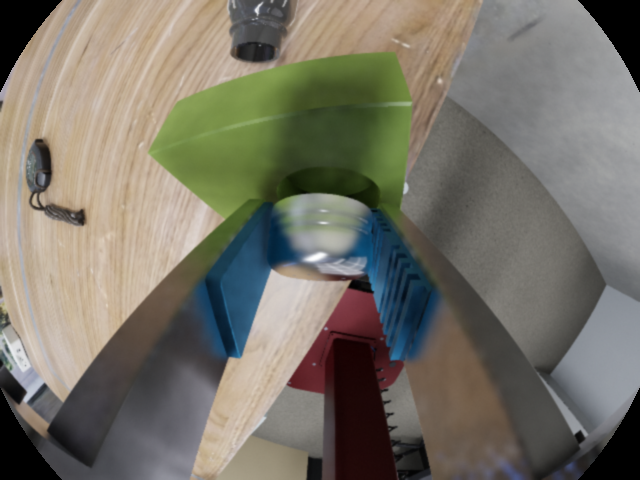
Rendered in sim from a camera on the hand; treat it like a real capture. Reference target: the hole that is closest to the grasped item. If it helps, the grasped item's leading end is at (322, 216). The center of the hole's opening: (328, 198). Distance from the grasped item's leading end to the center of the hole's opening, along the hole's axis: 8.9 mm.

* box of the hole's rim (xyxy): [276, 166, 381, 221]

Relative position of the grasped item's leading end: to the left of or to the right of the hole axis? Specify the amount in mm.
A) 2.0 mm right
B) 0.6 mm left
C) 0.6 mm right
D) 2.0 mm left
D

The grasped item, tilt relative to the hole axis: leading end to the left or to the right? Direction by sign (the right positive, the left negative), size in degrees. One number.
-1

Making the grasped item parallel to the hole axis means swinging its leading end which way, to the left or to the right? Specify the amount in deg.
right, 1 degree
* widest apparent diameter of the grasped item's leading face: 101 px
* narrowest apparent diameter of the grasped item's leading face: 38 px
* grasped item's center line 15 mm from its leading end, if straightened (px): (319, 259)
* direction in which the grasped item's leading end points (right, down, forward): [0.05, -0.96, 0.27]
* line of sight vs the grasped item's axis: 69 degrees
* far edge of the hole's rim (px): (327, 221)
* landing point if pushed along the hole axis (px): (323, 193)
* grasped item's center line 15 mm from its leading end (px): (319, 260)

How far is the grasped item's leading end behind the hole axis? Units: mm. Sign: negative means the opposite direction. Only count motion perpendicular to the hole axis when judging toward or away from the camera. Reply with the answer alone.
-3.4

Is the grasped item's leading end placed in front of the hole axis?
yes
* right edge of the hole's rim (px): (380, 203)
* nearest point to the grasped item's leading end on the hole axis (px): (327, 220)
